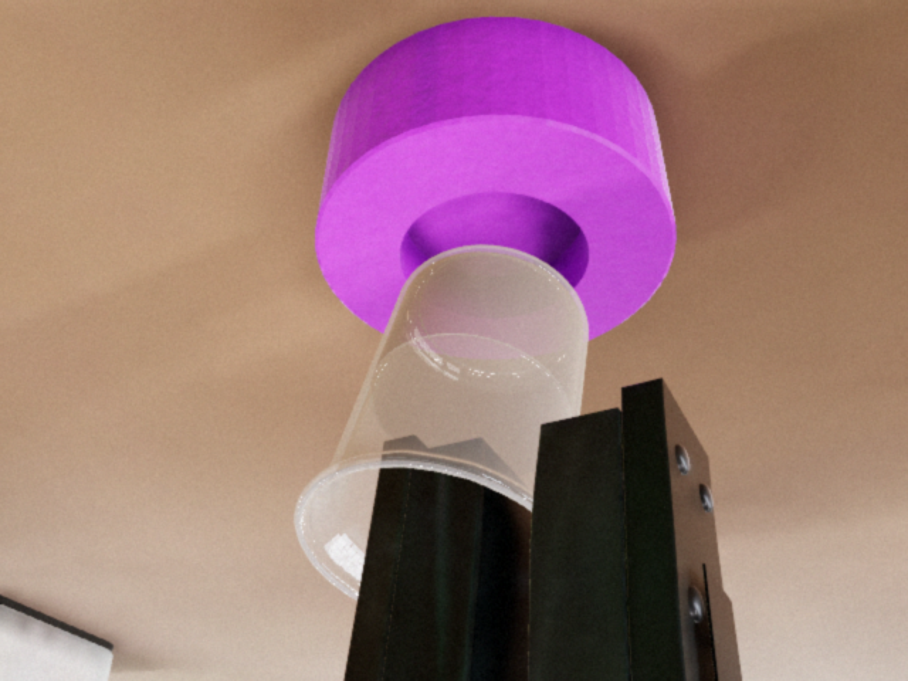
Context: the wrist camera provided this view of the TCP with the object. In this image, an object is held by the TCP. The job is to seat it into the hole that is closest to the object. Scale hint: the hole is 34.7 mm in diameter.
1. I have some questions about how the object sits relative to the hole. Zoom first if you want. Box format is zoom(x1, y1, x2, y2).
zoom(240, 70, 710, 540)
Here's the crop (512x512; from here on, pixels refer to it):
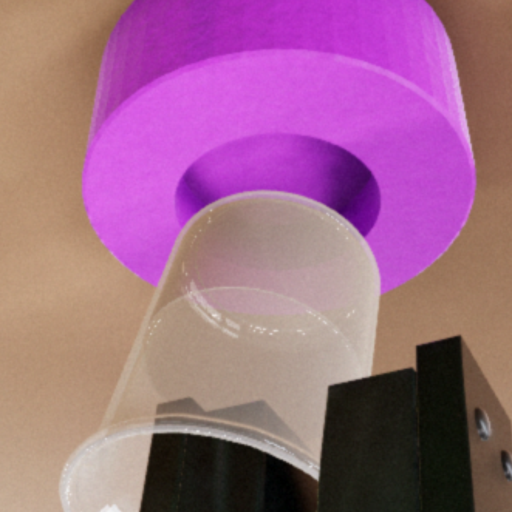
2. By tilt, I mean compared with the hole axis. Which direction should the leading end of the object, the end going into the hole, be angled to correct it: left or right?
left
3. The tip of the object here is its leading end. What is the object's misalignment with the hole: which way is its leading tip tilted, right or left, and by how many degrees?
Right, 9 degrees
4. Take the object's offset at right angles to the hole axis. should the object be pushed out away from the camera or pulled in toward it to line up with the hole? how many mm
pulled in toward the camera, 1.9 mm
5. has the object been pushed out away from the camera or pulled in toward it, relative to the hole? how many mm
pushed out away from the camera, 1.9 mm
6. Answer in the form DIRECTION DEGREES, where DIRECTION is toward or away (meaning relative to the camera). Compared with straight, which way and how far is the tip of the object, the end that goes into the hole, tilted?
away 13
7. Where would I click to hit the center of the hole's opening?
(276, 208)
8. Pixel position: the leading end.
(277, 267)
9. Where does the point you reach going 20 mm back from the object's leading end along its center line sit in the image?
(255, 352)
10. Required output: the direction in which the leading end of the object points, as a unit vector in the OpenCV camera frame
[0.20, -0.65, 0.73]
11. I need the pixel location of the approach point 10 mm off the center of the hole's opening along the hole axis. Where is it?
(277, 254)
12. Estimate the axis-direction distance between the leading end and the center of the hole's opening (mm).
11.1
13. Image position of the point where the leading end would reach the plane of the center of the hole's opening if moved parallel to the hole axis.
(276, 215)
